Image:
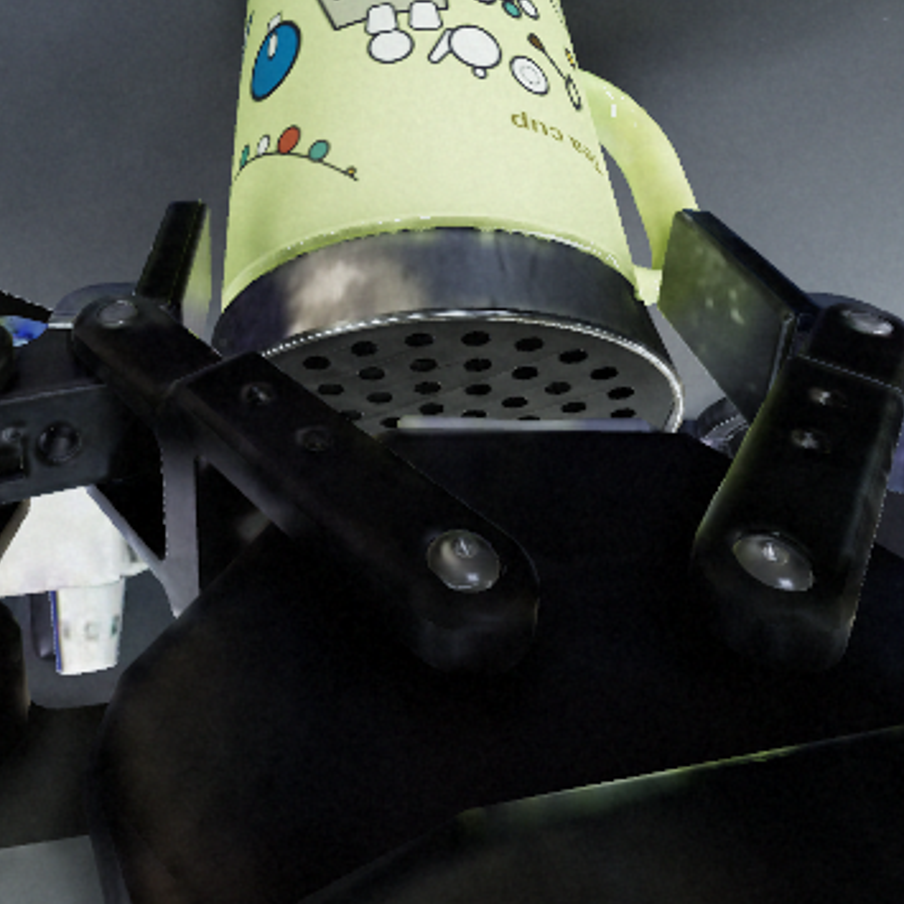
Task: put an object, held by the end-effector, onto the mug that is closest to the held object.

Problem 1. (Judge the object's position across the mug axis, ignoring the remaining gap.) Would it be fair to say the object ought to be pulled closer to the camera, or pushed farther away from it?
pushed

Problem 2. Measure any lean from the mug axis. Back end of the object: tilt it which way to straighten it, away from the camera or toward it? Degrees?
Away from the camera, 5°

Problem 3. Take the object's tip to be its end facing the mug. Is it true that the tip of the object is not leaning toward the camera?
Yes

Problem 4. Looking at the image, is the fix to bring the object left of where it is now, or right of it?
The fix is to bring it right.

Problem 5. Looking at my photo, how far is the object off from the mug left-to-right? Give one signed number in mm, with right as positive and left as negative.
-0.8 mm

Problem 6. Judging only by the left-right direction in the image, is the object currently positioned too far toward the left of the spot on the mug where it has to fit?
Yes
